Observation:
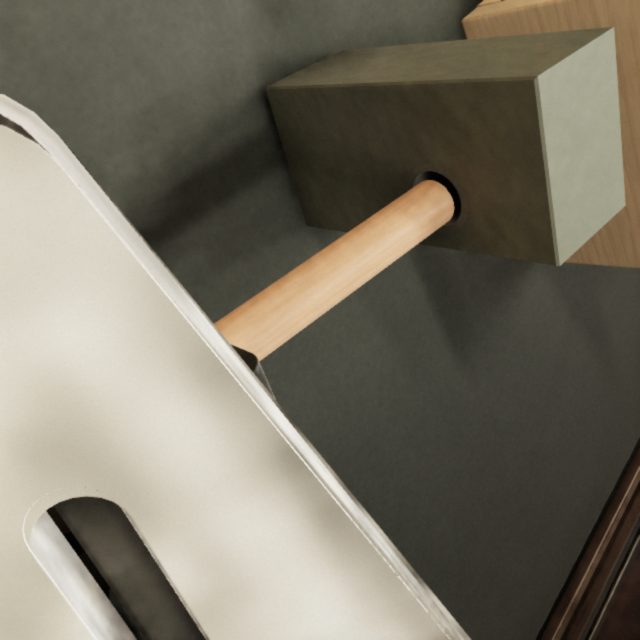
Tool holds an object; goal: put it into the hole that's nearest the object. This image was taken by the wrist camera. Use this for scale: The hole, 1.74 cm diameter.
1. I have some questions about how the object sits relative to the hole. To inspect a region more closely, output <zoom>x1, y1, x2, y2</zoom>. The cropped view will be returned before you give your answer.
<zoom>290, 110, 510, 330</zoom>
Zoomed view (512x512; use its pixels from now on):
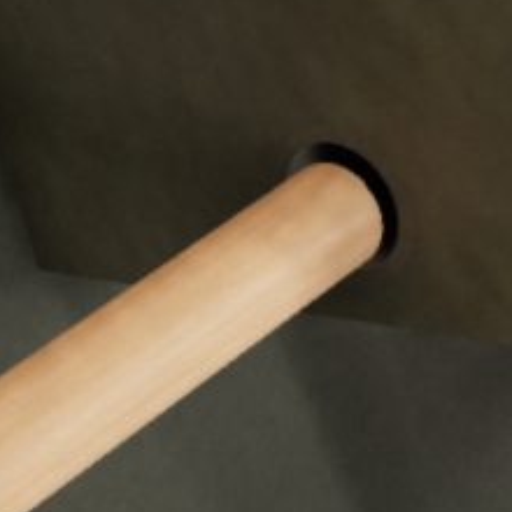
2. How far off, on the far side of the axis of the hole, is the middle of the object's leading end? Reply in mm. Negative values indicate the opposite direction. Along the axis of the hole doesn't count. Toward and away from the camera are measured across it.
-3
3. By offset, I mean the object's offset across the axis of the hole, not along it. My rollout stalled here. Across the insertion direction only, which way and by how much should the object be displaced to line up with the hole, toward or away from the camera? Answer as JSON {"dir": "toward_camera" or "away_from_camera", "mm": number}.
{"dir": "away_from_camera", "mm": 3}
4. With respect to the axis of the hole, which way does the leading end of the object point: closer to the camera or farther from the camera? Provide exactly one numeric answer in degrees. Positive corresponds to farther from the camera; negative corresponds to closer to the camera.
-3
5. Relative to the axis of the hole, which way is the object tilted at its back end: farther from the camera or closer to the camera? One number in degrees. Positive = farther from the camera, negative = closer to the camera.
3
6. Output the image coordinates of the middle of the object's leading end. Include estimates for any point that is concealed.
[344, 208]
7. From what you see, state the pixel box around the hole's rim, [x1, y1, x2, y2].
[285, 142, 398, 270]
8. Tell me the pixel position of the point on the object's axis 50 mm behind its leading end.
[57, 413]
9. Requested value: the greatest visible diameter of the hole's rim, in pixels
139 px
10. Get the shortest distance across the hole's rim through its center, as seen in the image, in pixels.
98 px
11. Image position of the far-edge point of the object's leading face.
[315, 228]
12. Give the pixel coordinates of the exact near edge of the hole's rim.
[382, 177]
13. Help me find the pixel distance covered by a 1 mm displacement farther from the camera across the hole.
5.7
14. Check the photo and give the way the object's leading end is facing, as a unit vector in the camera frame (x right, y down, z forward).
[0.71, -0.53, 0.47]
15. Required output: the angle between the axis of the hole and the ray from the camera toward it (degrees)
46°
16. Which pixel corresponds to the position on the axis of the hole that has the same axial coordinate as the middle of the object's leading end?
[331, 214]
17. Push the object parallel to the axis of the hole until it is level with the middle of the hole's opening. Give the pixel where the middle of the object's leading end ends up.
[354, 201]
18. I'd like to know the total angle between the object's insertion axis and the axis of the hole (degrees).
3°
